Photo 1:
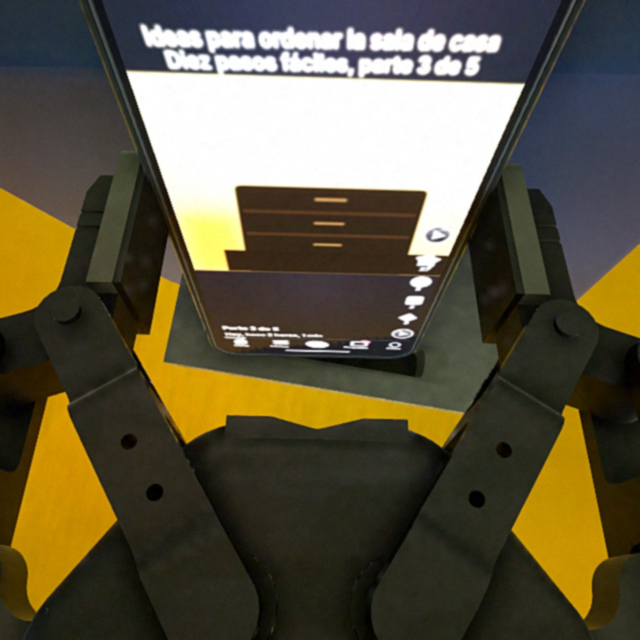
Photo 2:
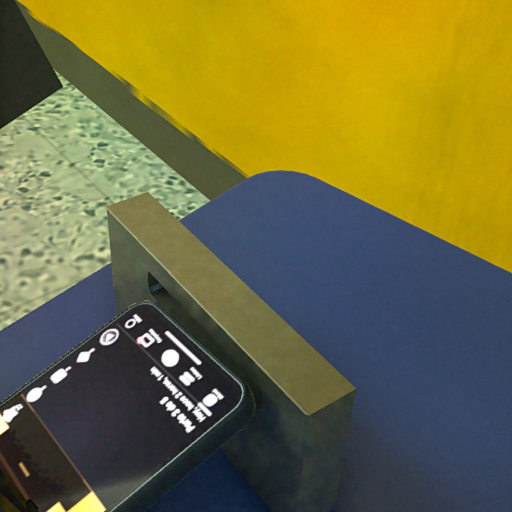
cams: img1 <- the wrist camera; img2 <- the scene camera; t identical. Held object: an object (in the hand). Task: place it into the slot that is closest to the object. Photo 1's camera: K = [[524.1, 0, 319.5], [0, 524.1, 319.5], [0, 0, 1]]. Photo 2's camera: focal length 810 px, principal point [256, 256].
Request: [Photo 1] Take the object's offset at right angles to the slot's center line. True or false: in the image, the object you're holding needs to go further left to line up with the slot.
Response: False

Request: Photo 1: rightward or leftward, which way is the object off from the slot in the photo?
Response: leftward

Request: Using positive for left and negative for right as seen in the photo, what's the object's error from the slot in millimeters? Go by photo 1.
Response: +5.2 mm

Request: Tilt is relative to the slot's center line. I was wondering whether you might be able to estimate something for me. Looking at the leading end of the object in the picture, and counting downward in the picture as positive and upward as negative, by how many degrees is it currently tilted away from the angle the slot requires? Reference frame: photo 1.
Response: +18°

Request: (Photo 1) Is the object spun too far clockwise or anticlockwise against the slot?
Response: anticlockwise

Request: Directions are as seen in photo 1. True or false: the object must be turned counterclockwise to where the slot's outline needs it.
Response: False
